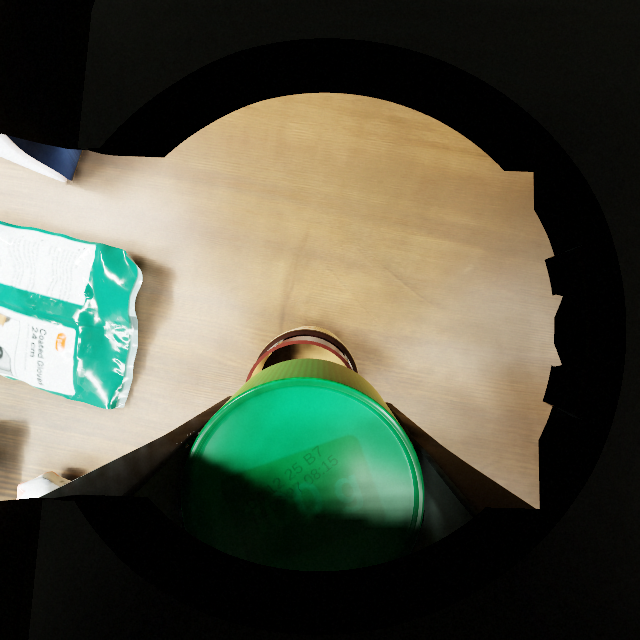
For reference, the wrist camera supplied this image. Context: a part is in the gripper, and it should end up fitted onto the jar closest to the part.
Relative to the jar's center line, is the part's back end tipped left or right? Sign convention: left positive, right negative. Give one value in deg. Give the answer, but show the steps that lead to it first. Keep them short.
Leading end at (307, 446)
20 mm back along its center line: (303, 488)
If it were straight, that would be at (303, 487)
The difference has a component of 0.6 px right
At about 3.45 px/mm, that's 0.6 / 3.45 = 0.2 mm
Its back end leans asin(0.2 / 20) = 1° that way, so its leading end points left
Answer: -1
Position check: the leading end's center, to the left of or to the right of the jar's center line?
Right
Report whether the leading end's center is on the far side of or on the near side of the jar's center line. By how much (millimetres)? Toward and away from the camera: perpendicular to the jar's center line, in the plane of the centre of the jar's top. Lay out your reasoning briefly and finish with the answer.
Leading end at (307, 446), jar at (301, 398)
Gap along the axis ≈ 26.5 mm
Pushed straight on, it lands at (310, 414)
Its miss has a component of 14.2 px to the far side
Scale that way ≈ 1.97 px/mm
Offset = 14.2 / 1.97 = 7.2 mm
Answer: Far side, 7.2 mm
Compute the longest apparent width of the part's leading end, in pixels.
177 px
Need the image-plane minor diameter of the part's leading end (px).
173 px
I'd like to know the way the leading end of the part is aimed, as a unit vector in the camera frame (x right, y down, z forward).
[0.00, -0.03, 1.00]
